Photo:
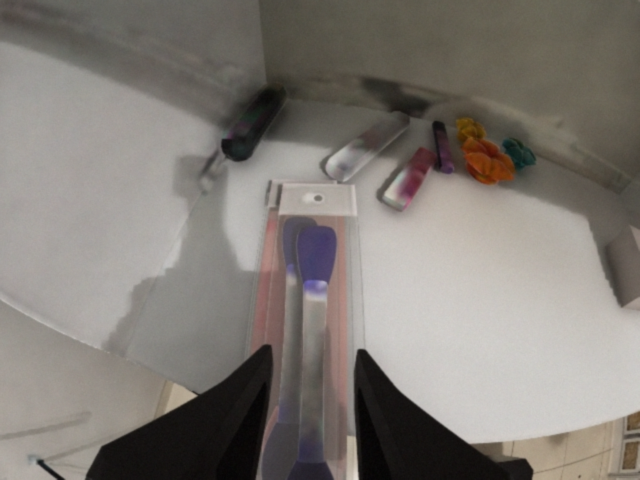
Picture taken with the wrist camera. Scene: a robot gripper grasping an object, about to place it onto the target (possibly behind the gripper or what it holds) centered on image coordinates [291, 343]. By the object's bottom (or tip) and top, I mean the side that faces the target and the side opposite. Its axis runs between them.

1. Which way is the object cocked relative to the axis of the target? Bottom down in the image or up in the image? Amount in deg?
Down, 1°

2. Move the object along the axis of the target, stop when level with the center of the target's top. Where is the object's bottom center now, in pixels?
(314, 346)

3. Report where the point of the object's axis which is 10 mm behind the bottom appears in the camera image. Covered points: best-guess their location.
(313, 340)

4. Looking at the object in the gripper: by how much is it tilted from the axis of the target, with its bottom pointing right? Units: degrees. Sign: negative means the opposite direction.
0

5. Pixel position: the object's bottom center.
(314, 345)

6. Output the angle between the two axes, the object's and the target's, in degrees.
1°
